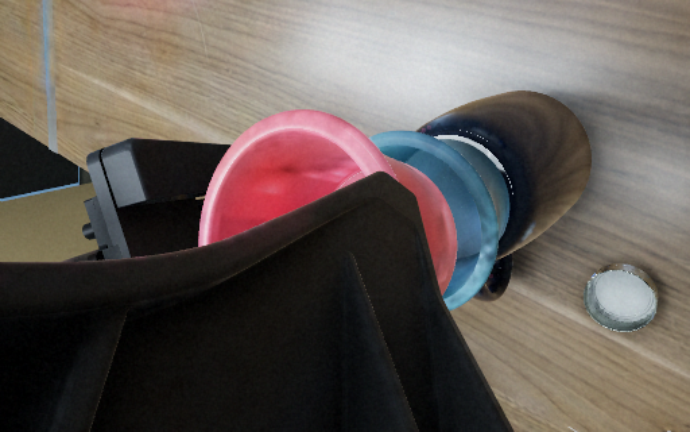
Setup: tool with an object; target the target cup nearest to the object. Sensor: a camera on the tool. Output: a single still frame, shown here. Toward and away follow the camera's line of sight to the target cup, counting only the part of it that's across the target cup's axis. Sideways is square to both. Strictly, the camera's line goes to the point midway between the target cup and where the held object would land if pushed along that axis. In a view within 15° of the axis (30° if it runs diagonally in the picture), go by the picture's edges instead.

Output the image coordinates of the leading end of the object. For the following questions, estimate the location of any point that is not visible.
[382, 242]

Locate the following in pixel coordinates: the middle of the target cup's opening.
[402, 227]

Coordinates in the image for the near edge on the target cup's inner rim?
[468, 189]

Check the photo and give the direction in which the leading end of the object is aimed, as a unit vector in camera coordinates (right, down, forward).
[0.59, 0.00, 0.81]

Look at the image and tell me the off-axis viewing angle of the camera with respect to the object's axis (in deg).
32°

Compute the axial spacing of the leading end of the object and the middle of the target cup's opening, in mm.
38.0 mm

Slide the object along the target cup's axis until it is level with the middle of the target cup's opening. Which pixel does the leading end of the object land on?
[433, 214]

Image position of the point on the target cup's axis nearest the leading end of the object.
[349, 256]

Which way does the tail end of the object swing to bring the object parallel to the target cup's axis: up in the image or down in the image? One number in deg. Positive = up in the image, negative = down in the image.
-13

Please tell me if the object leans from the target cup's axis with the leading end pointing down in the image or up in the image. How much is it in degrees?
Down, 13°

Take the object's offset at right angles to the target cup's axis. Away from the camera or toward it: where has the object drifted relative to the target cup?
Toward it

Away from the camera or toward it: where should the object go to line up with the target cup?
Away from it

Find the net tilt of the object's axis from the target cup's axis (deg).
15°
